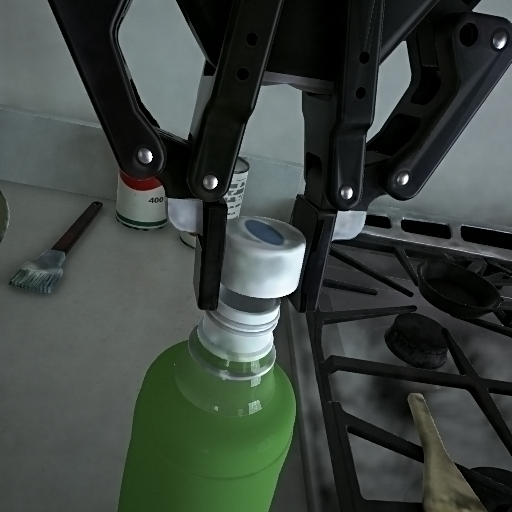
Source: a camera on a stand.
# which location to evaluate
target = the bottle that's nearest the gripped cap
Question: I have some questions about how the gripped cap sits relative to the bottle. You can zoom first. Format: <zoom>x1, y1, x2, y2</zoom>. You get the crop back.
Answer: <zoom>170, 150, 350, 330</zoom>
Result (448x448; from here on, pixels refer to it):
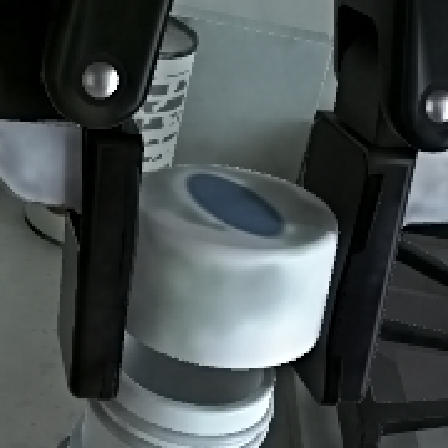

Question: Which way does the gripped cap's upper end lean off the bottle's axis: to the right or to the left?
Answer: left

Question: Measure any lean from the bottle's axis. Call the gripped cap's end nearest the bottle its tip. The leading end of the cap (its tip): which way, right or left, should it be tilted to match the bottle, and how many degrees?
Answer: Left, 4°

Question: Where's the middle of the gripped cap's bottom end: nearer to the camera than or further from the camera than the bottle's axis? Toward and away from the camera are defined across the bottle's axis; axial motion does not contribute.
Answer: further

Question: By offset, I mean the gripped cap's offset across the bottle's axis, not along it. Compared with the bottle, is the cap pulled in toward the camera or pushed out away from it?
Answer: Pushed out

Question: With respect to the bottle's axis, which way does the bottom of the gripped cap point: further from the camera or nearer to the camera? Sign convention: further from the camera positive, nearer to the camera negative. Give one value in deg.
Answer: -3

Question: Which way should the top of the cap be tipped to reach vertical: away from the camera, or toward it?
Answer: toward

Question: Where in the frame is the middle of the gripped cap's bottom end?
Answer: [215, 312]

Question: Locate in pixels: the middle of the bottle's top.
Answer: [188, 355]

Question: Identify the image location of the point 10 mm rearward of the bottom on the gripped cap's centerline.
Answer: [226, 249]

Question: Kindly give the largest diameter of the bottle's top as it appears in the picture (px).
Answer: 180

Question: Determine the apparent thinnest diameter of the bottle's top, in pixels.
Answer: 100

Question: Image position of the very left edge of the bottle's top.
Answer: [100, 334]

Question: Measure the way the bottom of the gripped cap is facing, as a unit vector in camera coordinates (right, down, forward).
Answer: [-0.15, 0.89, 0.44]

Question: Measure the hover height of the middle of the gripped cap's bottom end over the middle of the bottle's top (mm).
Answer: 6.7

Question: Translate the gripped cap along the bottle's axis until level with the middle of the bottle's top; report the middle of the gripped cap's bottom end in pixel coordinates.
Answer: [205, 351]

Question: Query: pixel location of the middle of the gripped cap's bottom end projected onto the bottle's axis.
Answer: [198, 316]
